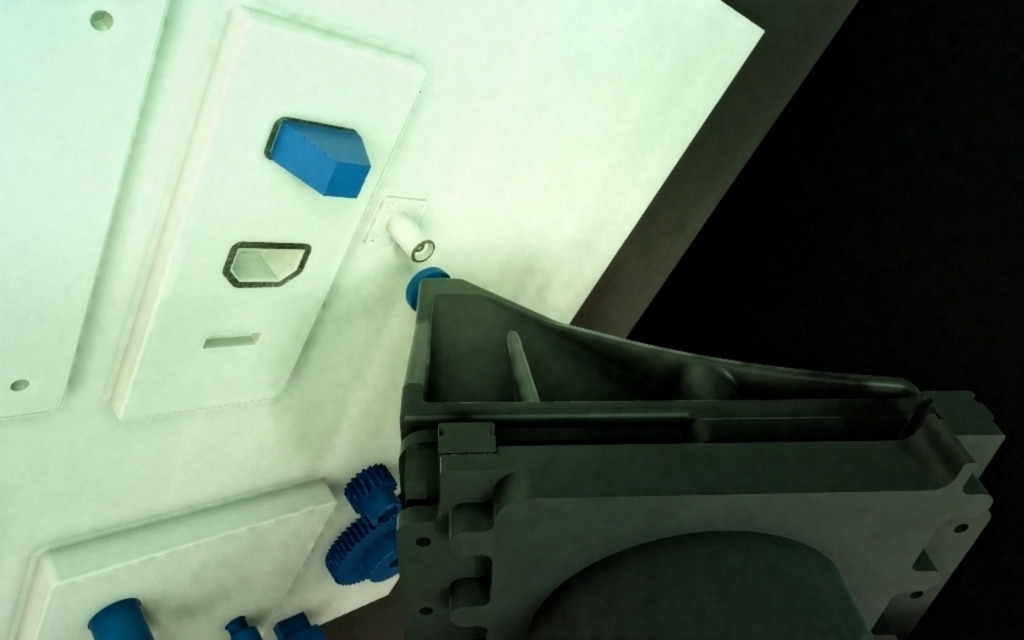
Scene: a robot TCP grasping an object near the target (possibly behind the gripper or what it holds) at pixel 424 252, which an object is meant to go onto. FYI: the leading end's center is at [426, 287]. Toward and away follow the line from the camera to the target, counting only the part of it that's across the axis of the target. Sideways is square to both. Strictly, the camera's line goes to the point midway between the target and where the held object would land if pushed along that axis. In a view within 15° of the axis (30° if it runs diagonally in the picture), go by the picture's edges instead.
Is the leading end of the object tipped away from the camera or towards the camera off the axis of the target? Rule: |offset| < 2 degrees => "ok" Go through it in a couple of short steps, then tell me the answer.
If it were straight, the object would be seen about 56° from end-on
It's seen about 42° from end-on
Its back end leans 56 - 42 = 14° towards the camera, so its leading end points away from the camera
Answer: Away
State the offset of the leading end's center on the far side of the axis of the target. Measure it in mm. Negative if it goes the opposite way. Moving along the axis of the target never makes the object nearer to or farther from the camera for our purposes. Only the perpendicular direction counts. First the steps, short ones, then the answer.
Leading end at [426, 287], target at [424, 252]
Gap along the axis ≈ 10.2 mm
Pushed straight on, it lands at [407, 266]
Its miss has a component of 0.3 px away from the camera
Scale that way ≈ 1.99 px/mm
Offset = 0.3 / 1.99 = 0.2 mm
Answer: 0.2
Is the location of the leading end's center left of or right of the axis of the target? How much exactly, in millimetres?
6.5 mm left
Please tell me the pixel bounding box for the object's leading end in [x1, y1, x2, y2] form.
[404, 266, 447, 309]
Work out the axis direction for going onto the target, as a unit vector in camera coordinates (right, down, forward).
[-0.60, -0.65, 0.46]
